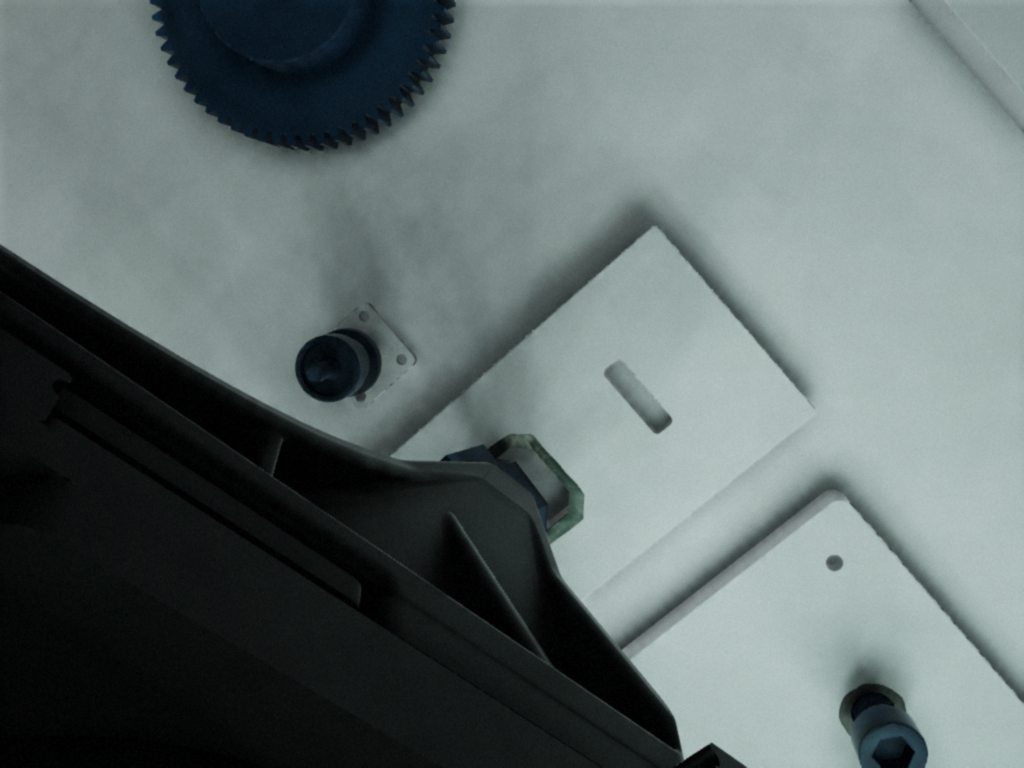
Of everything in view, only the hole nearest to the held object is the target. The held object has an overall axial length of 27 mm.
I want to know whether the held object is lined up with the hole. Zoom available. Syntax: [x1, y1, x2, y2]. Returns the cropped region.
[430, 420, 610, 600]
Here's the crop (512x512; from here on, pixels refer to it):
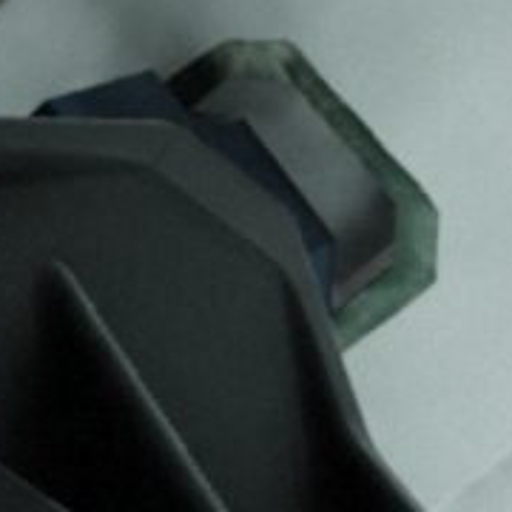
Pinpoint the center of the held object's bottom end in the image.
(247, 215)
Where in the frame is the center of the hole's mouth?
(293, 185)
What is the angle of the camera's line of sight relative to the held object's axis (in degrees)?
25.4°
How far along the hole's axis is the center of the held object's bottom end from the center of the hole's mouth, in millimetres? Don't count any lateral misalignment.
Hard to tell when looking along the axis: probably 2 to 24 mm. A side view would settle it.
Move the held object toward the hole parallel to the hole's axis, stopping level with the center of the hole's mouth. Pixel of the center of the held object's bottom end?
(254, 201)
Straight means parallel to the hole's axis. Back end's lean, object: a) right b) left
b
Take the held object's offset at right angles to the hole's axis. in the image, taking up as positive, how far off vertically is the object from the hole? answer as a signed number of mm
-1 mm
